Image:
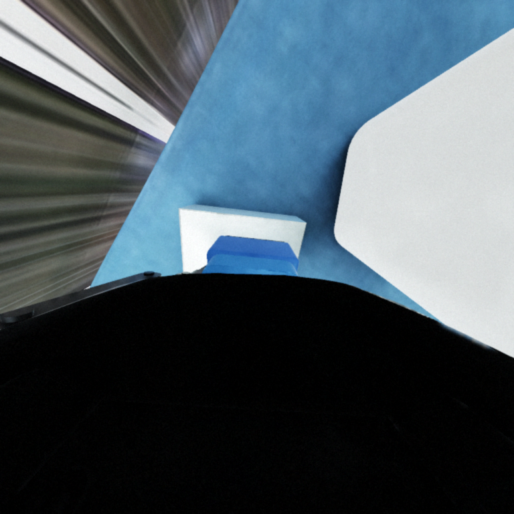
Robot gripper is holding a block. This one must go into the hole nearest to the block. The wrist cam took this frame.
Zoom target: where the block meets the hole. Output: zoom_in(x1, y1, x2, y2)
zoom_in(170, 180, 320, 330)
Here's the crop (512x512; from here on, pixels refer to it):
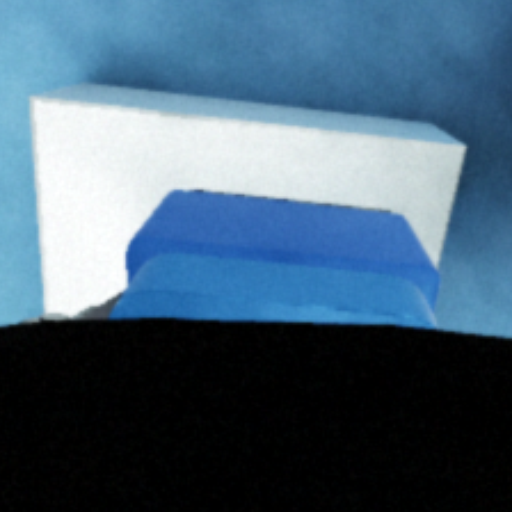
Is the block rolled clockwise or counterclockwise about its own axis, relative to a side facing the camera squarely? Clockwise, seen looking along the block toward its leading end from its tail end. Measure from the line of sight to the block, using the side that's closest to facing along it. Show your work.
Across its leading end, its midline runs from [162, 298] to [388, 320]
Square to the camera, that would run from [162, 302] to [389, 316]
So it's rolled about 2° clockwise
Final answer: Clockwise
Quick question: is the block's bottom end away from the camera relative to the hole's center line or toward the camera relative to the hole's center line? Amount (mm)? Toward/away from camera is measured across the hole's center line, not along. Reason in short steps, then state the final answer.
Leading end at [276, 309], hole at [285, 301]
Gap along the axis ≈ 15.0 mm
Pushed straight in, it lands at [277, 287]
Its miss has a component of 14.4 px toward the camera
Scale that way ≈ 2.85 px/mm
Offset = 14.4 / 2.85 = 5.1 mm
Final answer: Toward, 5.1 mm
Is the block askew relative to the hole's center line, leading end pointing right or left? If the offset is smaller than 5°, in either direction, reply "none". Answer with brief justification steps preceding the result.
Leading end at [276, 309]
10 mm back along its center line: [275, 327]
If it were straight, that would be at [276, 327]
The difference has a component of 0.6 px left
At about 3.71 px/mm, that's 0.6 / 3.71 = 0.2 mm
Its tail end leans asin(0.2 / 10) = 1° that way, so its leading end points right
Final answer: none
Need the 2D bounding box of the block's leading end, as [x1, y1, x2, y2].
[161, 187, 410, 411]
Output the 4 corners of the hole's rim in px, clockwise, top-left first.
[182, 187], [409, 212], [371, 397], [175, 380]
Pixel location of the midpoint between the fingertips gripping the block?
[274, 342]
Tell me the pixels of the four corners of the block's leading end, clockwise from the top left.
[165, 187], [410, 214], [369, 411], [161, 392]
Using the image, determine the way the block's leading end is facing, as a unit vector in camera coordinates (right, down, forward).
[0.00, -0.39, 0.92]
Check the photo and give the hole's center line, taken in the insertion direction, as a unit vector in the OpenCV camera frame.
[-0.02, -0.39, 0.92]
